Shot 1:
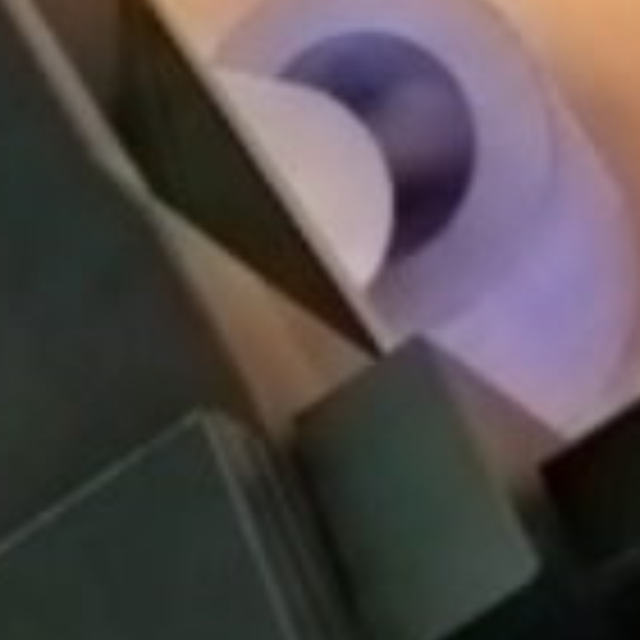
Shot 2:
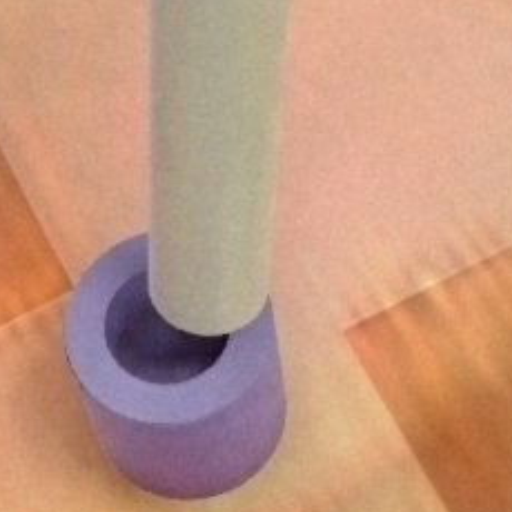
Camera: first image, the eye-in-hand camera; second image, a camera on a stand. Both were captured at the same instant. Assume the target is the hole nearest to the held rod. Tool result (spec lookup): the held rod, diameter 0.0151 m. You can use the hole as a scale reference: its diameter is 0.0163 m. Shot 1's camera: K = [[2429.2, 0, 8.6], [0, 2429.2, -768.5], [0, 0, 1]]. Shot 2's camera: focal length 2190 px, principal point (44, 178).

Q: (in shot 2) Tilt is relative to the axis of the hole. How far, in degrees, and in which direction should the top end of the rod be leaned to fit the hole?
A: 9° to the left

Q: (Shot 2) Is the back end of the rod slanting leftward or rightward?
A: It slants rightward.

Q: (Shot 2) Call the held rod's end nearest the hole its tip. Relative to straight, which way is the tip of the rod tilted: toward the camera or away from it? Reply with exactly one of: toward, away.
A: toward

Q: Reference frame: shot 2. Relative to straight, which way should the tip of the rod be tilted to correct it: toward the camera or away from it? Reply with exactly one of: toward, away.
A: away

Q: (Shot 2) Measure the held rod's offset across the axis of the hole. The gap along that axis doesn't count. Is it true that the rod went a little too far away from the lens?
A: Yes

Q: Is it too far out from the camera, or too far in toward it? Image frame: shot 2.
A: Too far out from the camera, 1.8 mm.

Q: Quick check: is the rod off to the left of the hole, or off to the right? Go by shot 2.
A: It's off to the right.
